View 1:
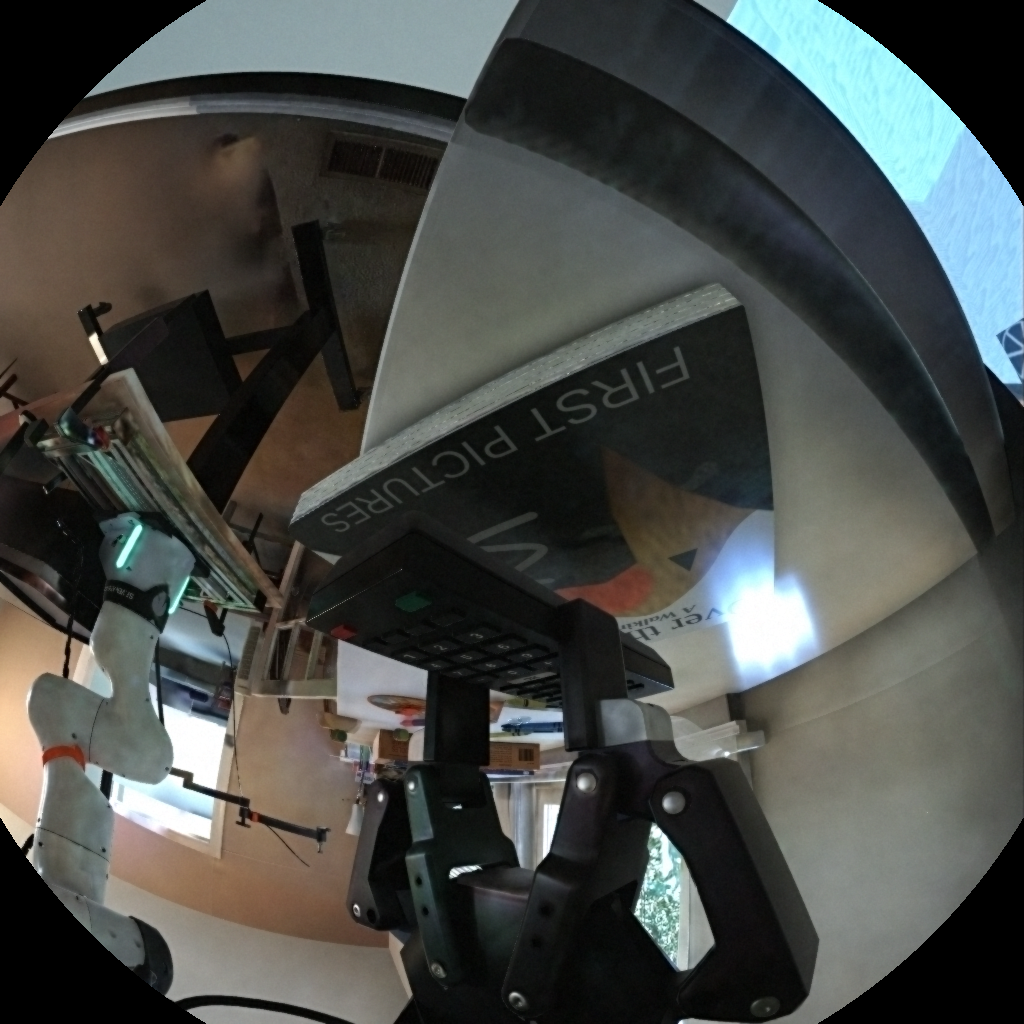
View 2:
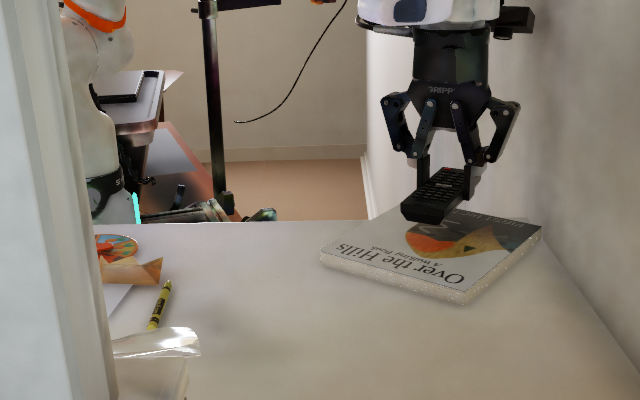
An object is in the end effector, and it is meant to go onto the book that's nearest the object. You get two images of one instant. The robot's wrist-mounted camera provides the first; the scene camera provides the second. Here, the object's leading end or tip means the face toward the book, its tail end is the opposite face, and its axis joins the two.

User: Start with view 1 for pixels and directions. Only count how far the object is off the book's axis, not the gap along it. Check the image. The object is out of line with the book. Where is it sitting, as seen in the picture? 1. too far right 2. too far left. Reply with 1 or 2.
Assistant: 2
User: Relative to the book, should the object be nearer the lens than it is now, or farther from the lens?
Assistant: Farther
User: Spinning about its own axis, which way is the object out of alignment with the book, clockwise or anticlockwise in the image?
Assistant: It's out anticlockwise.
